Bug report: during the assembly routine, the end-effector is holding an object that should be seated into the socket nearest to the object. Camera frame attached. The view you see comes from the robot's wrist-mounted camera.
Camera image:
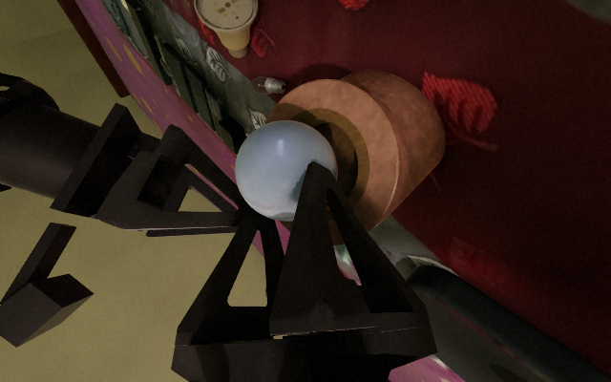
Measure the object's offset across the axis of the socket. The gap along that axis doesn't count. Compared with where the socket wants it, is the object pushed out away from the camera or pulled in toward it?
Pushed out
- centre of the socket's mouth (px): (314,166)
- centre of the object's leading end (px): (298,169)
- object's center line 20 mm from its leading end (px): (278,172)
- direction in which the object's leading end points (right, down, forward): [0.58, -0.16, 0.80]
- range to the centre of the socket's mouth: 16.5 cm
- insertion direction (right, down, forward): [0.58, -0.13, 0.81]
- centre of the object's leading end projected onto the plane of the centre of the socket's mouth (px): (307,168)
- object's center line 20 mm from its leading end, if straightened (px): (278,171)
